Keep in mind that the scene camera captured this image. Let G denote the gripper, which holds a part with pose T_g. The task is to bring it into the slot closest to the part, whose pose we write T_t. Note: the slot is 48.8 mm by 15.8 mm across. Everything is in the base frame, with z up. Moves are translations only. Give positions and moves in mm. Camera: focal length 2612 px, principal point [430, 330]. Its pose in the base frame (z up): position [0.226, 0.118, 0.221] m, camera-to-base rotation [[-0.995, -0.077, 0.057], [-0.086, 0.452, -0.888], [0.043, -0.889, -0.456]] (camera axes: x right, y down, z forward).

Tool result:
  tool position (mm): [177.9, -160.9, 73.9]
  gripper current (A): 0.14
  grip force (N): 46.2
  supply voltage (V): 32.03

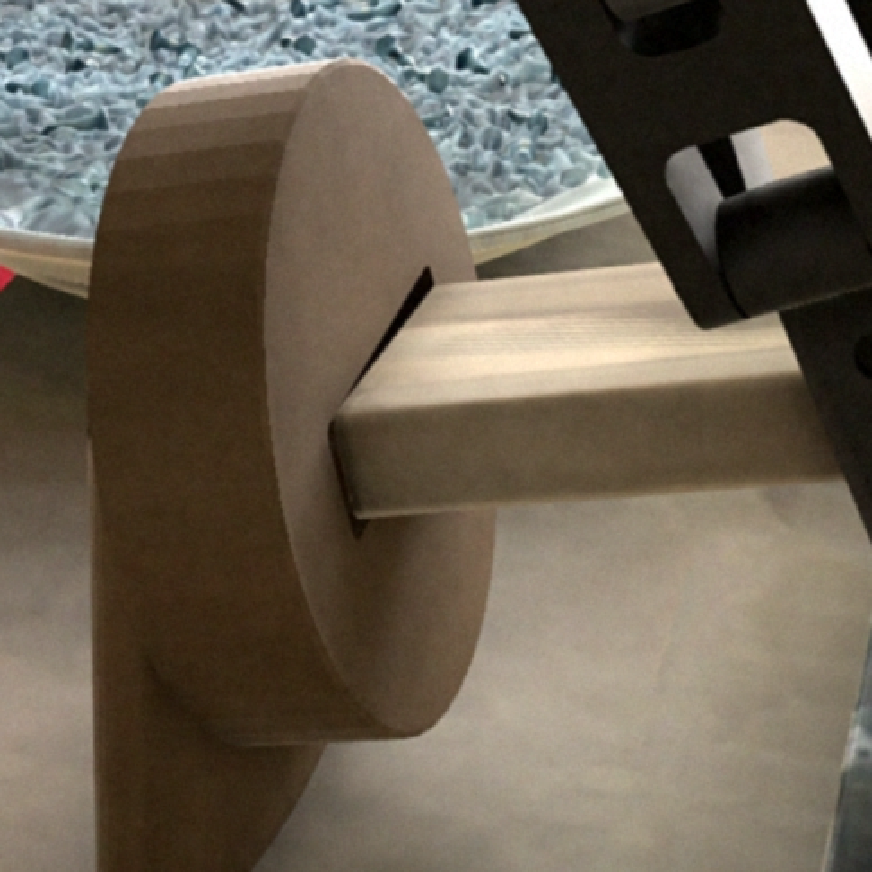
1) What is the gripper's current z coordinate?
73.9
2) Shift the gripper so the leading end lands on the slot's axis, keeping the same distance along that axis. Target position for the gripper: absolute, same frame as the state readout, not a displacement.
[178.0, -160.5, 74.2]
